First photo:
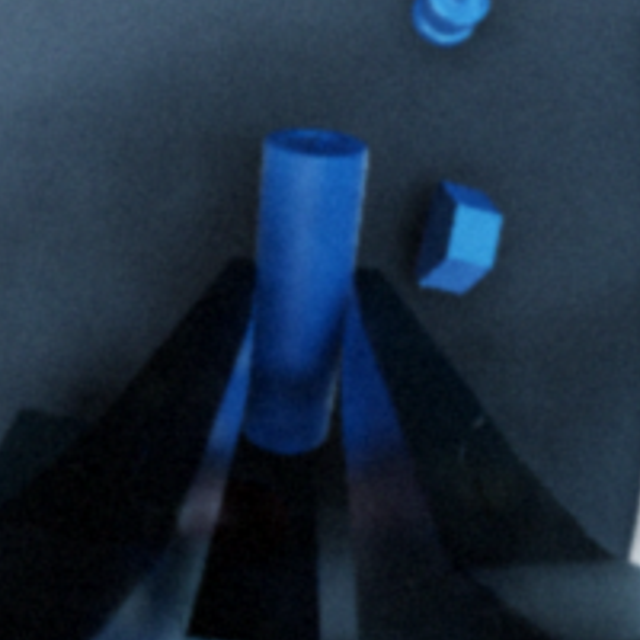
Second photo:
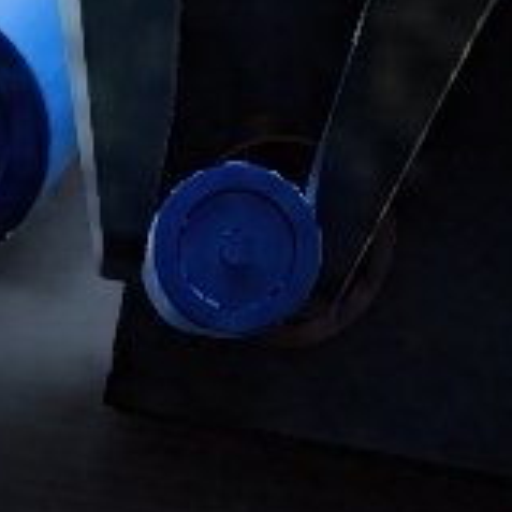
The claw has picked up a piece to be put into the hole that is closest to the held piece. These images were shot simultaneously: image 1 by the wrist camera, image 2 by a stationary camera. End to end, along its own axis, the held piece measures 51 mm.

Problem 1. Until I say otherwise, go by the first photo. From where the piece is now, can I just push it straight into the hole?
No. Swing the piece's back end 4° right, pivoting on its leading end. Move the piece 5 mm left and 5 mm towards the camera. Then push it straight in.
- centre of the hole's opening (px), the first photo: x=236, y=515
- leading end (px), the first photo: x=283, y=430
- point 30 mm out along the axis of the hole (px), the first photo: x=264, y=380
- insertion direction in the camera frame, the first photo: [-0.10, 0.93, 0.35]
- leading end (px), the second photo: x=215, y=263
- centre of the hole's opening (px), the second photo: x=279, y=231
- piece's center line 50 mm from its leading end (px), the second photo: x=237, y=250
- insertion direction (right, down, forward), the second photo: [0.03, -0.03, 1.00]
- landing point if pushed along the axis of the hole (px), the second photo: x=221, y=265
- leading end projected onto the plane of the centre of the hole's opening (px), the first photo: x=266, y=502
